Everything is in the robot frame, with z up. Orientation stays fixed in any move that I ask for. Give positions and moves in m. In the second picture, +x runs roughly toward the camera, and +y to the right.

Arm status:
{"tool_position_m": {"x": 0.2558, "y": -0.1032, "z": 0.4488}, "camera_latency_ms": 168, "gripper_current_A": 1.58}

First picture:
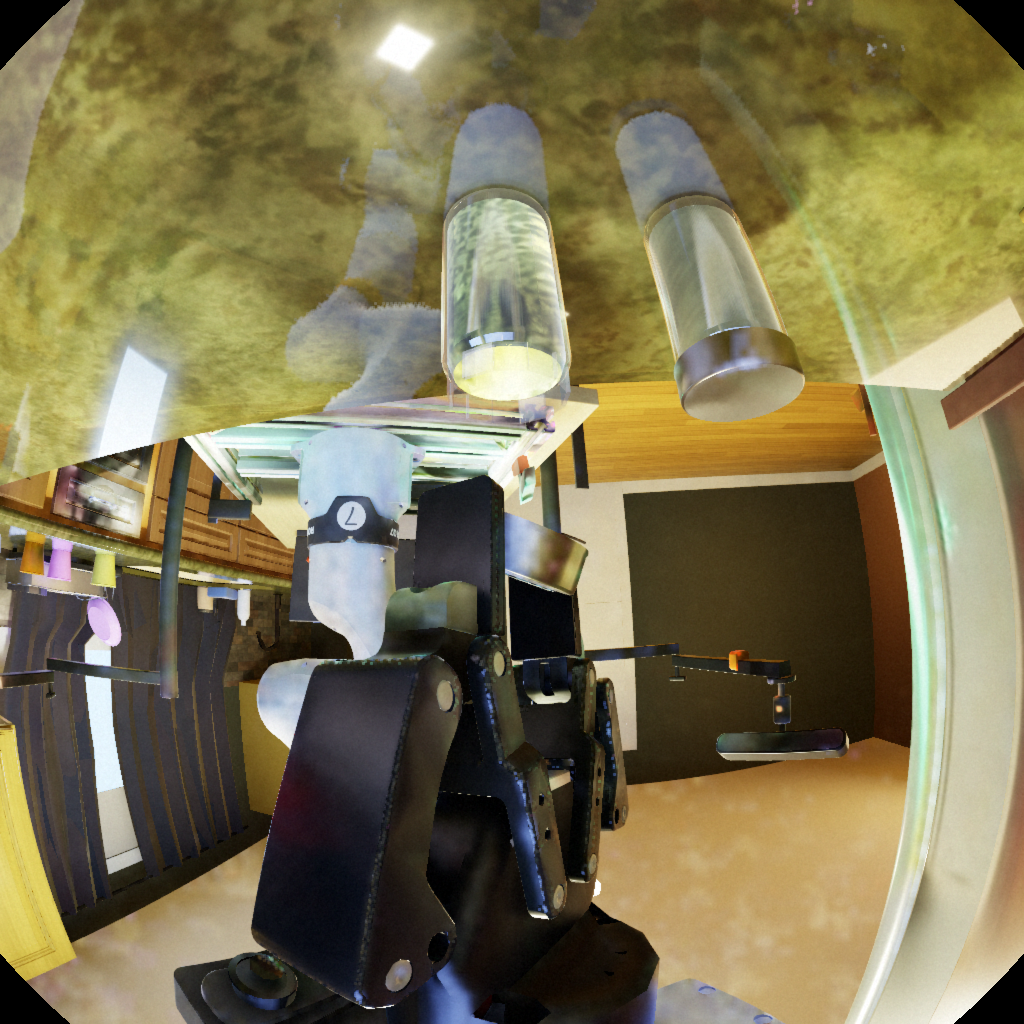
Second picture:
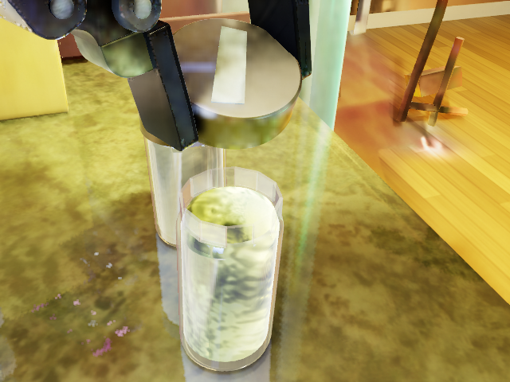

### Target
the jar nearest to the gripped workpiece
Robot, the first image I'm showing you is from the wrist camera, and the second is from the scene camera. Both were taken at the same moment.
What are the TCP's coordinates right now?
{"x": 0.2558, "y": -0.1032, "z": 0.4488}
